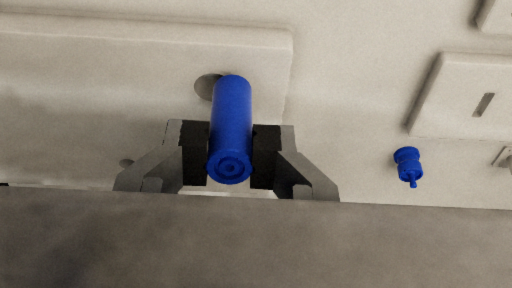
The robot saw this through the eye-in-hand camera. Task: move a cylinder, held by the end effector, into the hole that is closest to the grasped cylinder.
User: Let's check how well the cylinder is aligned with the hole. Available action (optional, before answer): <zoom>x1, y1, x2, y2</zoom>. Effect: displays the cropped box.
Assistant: <zoom>120, 0, 350, 230</zoom>
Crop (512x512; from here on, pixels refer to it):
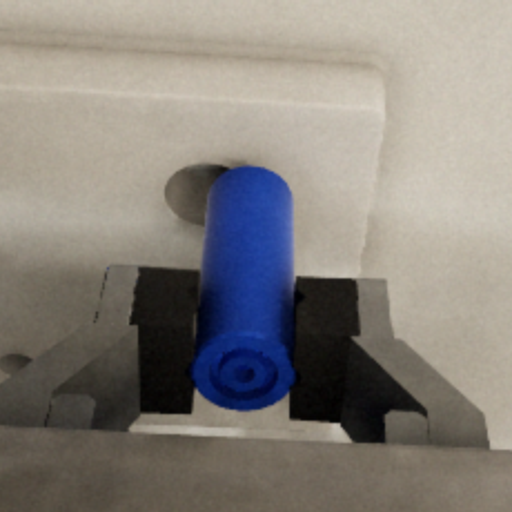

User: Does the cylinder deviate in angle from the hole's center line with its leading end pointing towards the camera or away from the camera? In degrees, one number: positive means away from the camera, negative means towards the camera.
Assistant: 13.2

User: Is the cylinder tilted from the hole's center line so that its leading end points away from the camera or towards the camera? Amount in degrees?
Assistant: Away, 13.2 degrees

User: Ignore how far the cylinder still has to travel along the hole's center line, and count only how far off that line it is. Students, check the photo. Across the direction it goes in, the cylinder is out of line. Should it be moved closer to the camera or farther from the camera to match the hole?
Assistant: Farther

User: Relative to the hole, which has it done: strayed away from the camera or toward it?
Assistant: toward
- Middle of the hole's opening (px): [208, 196]
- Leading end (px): [250, 201]
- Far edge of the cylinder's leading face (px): [247, 237]
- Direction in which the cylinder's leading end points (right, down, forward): [-0.01, -0.62, 0.79]
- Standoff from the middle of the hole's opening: 4.8 mm
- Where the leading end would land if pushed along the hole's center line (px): [251, 183]
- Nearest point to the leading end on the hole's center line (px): [207, 214]
